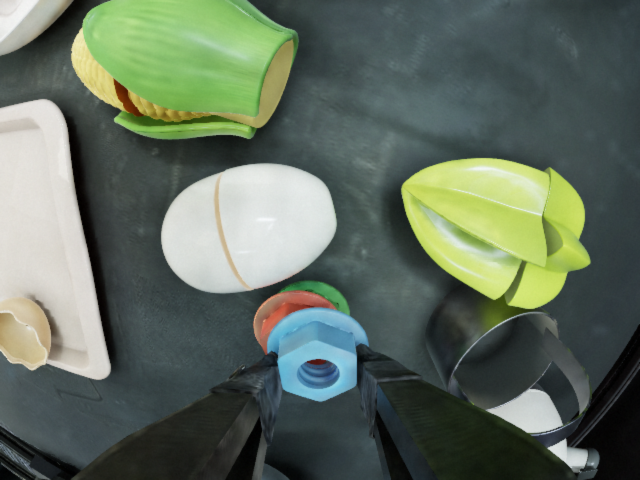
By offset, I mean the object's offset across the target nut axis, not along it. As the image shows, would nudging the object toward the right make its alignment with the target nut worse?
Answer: Yes

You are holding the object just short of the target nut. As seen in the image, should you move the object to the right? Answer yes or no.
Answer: No

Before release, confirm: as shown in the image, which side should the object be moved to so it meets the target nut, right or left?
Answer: Left

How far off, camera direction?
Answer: 2.9 mm too close to the camera.
